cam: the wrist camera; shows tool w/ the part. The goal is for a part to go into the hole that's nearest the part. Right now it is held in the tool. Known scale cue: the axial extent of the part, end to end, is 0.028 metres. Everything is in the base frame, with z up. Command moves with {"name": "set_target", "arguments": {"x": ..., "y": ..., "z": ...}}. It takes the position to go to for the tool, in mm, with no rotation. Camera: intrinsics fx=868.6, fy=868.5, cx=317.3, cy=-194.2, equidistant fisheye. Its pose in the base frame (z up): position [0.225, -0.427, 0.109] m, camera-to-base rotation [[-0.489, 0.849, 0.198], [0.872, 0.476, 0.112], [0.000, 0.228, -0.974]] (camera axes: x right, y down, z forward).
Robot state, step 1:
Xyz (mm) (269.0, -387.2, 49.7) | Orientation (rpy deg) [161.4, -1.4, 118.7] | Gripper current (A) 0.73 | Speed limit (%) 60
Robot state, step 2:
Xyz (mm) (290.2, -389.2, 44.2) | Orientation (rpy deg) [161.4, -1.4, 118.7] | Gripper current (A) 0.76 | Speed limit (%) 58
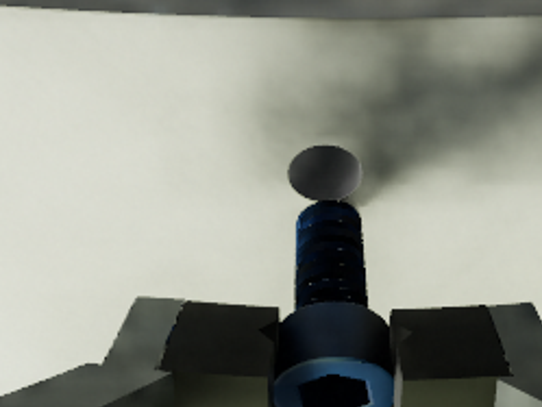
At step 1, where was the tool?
(269.0, -387.2, 49.7)
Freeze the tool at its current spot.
{"name": "set_target", "arguments": {"x": 290.2, "y": -389.2, "z": 44.2}}
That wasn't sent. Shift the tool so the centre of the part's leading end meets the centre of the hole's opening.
{"name": "set_target", "arguments": {"x": 286.7, "y": -391.6, "z": 39.9}}
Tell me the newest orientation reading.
[161.4, -1.4, 118.7]
